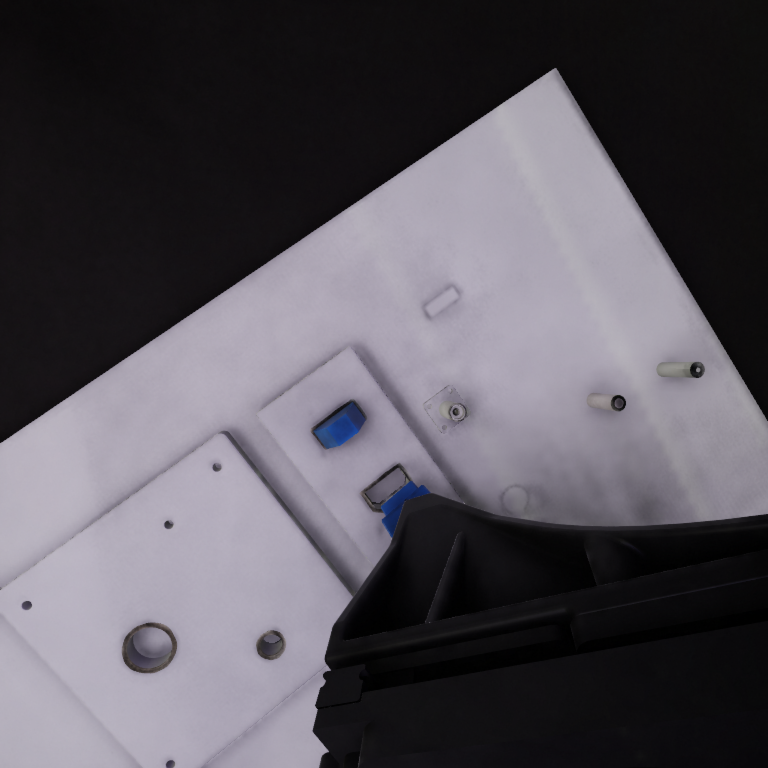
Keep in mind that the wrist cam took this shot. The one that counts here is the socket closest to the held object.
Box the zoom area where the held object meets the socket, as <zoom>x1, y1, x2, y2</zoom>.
<zoom>340, 420, 450, 530</zoom>
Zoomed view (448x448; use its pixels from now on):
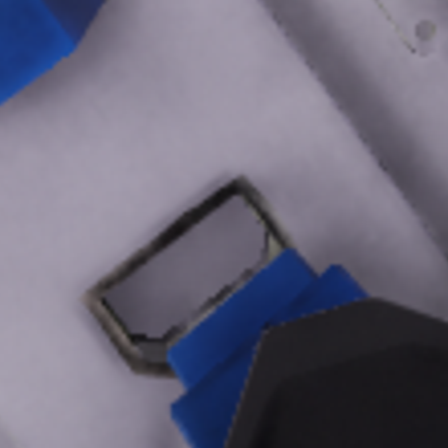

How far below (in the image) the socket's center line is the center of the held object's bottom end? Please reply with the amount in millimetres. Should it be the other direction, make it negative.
-0.4

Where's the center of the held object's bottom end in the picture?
(249, 325)

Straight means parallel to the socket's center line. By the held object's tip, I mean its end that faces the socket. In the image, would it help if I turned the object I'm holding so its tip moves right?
Yes

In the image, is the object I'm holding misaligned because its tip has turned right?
No

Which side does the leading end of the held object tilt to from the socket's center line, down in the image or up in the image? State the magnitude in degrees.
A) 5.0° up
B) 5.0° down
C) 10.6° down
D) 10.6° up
D

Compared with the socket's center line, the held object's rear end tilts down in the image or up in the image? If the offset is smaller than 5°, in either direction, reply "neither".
Down

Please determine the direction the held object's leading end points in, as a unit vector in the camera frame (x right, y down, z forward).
[-0.30, -0.22, 0.93]

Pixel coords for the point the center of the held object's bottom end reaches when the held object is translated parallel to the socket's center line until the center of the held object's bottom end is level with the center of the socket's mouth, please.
(216, 280)

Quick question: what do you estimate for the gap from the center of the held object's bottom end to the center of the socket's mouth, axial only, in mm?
17.7

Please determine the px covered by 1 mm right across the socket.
9.0

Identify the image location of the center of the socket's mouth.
(199, 285)

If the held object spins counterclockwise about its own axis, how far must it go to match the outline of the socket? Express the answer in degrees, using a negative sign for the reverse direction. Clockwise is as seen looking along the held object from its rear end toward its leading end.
-3.7
